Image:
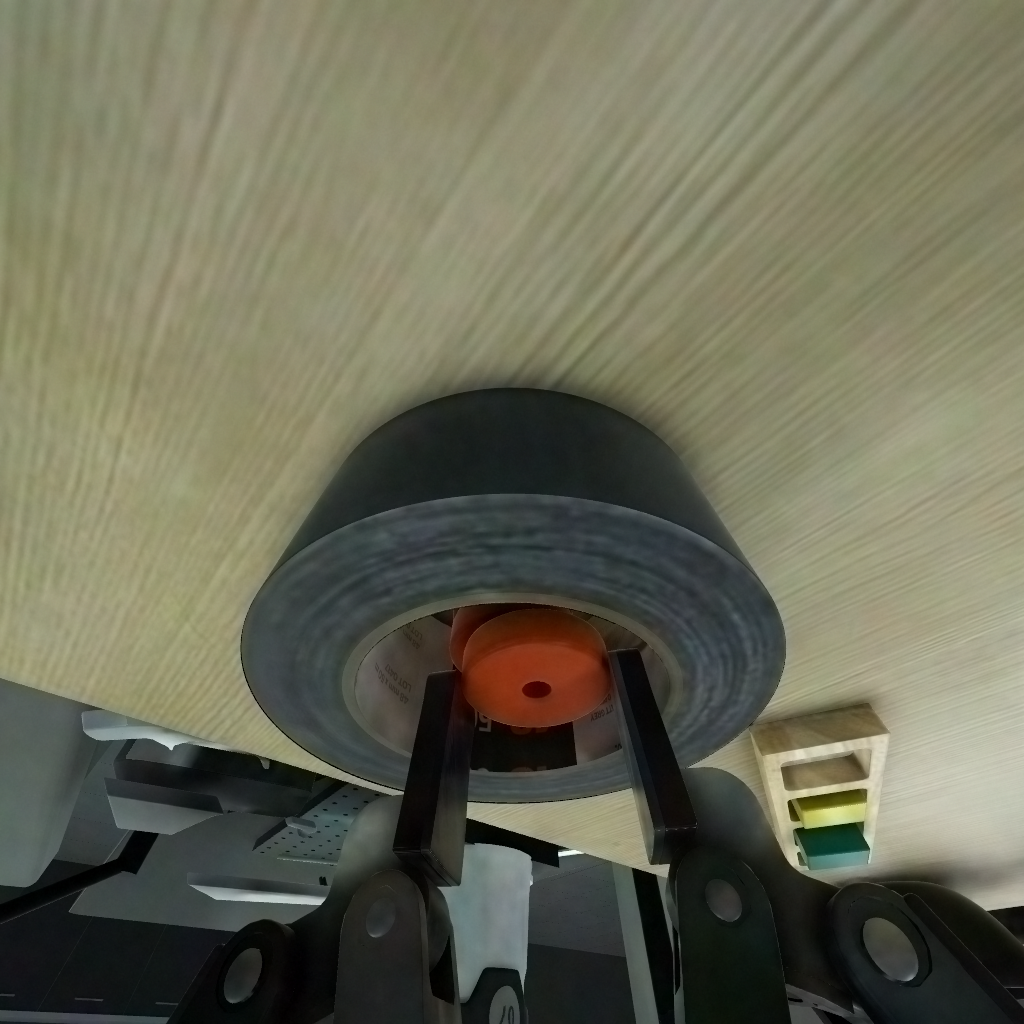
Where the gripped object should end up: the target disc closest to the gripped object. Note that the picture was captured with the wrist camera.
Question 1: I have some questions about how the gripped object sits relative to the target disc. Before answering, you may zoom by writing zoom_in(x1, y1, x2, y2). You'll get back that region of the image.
zoom_in(420, 460, 700, 740)
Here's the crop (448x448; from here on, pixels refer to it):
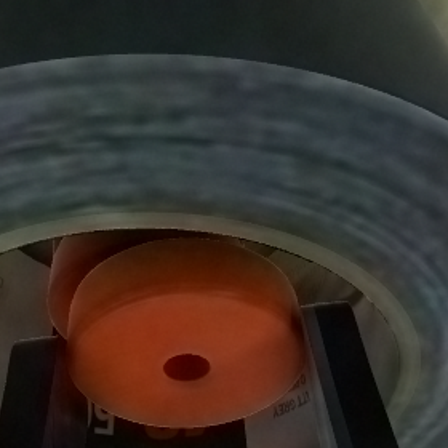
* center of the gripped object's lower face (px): (183, 310)
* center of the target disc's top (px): (150, 314)
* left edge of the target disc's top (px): (46, 316)
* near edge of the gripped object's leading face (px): (182, 232)
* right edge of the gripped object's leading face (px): (295, 307)
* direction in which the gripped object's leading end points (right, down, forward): [-0.01, -0.57, 0.82]
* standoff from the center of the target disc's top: 4.6 mm
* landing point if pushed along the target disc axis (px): (181, 286)
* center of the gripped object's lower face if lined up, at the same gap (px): (150, 338)
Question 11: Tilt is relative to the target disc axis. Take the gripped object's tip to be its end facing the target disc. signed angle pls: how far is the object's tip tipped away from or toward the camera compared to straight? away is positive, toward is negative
+2°
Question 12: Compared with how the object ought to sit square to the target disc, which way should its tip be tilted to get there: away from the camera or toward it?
Toward it
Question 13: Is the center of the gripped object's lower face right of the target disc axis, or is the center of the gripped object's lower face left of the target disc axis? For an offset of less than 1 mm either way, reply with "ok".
right
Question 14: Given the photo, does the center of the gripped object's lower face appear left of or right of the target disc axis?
right
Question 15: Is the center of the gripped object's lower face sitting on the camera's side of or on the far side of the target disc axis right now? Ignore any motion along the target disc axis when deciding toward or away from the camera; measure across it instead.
camera's side
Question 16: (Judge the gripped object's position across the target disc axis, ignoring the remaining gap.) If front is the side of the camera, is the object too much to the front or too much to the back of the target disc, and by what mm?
Too much to the front, 7.9 mm.
